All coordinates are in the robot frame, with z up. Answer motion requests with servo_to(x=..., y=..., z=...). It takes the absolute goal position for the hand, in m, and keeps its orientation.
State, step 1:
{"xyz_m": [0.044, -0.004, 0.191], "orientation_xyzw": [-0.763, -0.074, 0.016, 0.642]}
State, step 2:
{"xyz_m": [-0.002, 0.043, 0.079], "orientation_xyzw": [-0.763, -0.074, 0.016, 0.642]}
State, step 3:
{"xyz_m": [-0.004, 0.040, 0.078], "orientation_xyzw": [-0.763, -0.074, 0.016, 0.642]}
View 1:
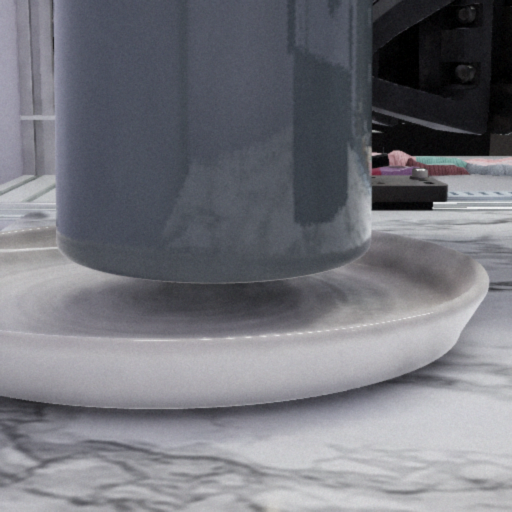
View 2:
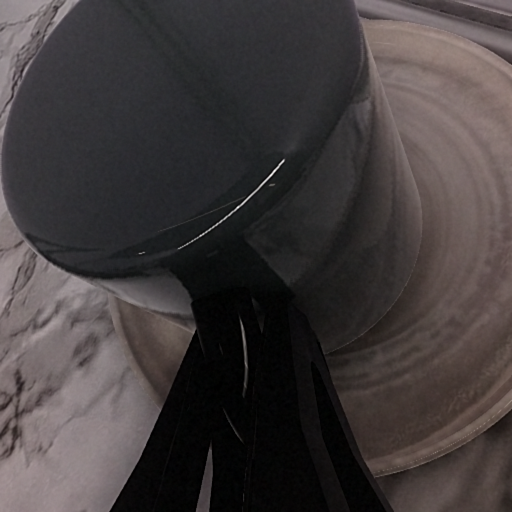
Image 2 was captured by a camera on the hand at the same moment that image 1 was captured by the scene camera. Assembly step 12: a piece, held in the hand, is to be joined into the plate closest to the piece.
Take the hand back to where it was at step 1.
servo_to(x=0.044, y=-0.004, z=0.191)

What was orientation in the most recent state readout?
[-0.763, -0.074, 0.016, 0.642]

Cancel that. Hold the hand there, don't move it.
servo_to(x=-0.004, y=0.040, z=0.078)
